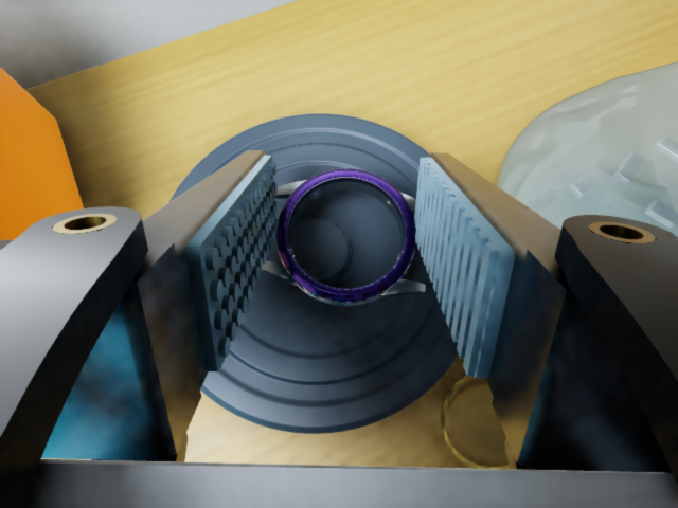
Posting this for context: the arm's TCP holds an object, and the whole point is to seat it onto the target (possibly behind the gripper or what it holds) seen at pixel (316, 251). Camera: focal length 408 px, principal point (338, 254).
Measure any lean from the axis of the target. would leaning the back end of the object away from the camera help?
yes

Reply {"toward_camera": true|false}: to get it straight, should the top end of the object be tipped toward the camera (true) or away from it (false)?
{"toward_camera": false}

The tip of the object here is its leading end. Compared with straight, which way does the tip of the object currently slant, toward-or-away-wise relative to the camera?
Away from the camera

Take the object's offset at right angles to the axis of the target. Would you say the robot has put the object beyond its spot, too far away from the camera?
No

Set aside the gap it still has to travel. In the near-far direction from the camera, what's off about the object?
It's too near the camera.

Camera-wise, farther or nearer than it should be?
Nearer

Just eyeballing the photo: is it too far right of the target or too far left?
It's too far right.
